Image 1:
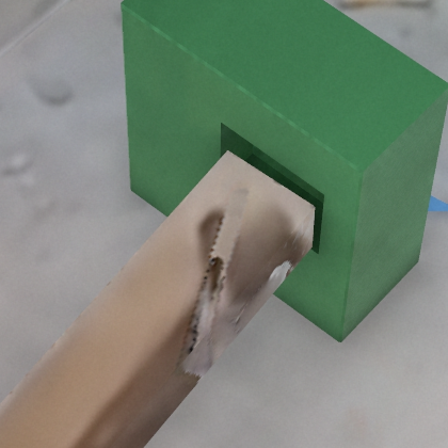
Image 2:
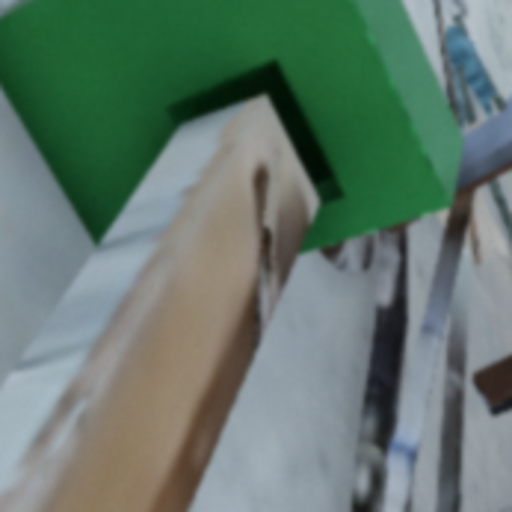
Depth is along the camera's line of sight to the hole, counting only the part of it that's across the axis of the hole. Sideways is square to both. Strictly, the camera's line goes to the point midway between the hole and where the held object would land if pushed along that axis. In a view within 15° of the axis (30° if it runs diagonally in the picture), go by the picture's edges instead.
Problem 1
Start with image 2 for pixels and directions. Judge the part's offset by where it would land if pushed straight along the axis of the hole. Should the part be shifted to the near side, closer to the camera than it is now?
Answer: Yes

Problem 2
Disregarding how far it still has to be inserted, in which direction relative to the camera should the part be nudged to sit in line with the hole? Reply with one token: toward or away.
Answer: toward

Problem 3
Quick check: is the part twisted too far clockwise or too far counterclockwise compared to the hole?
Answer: clockwise

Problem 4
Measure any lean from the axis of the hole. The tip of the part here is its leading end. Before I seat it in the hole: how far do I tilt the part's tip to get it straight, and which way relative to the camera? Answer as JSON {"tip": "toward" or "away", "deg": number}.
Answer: {"tip": "away", "deg": 5}

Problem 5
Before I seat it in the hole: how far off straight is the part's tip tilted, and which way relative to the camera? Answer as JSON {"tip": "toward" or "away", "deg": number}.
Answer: {"tip": "toward", "deg": 5}

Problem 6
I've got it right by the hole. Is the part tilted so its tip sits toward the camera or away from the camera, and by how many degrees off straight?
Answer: Tip toward the camera, 5°
